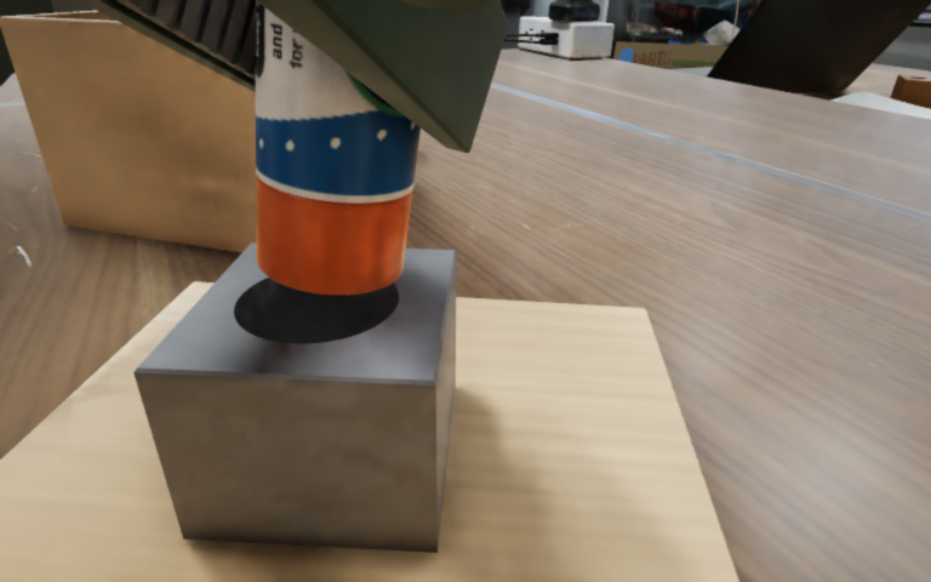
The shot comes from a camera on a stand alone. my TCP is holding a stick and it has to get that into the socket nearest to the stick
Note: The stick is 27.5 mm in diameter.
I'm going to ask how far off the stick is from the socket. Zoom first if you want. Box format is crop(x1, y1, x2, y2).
crop(100, 0, 520, 420)
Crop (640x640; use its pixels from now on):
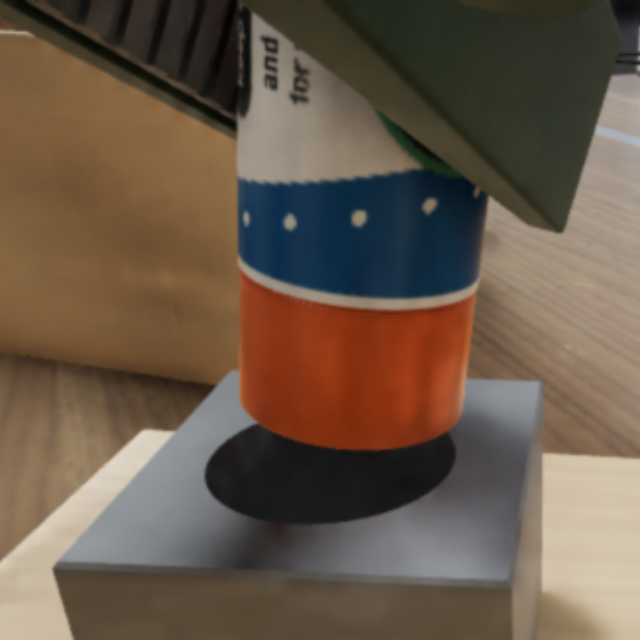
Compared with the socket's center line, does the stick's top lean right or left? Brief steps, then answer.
Bottom at [353, 400]
30 mm back along its center line: [368, 155]
If it were straight, that would be at [329, 153]
The difference has a component of 38.4 px right
At about 9.21 px/mm, that's 38.4 / 9.21 = 4.2 mm
Its top leans asin(4.2 / 30) = 8° that way, so its bottom points left
Answer: Right
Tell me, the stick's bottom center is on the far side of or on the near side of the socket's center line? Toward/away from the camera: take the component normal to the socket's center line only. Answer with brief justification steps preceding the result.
Bottom at [353, 400], socket at [333, 457]
Gap along the axis ≈ 6.4 mm
Pushed straight in, it lands at [358, 445]
Its miss has a component of 9.9 px to the far side
Scale that way ≈ 3.69 px/mm
Offset = 9.9 / 3.69 = 2.7 mm
Answer: Far side
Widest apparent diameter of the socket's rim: 252 px
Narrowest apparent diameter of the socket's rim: 117 px
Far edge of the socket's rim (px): [329, 405]
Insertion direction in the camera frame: [-0.02, 0.88, 0.47]
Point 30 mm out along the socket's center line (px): [306, 219]
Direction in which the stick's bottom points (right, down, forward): [-0.15, 0.88, 0.44]
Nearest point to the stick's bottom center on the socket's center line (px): [328, 411]
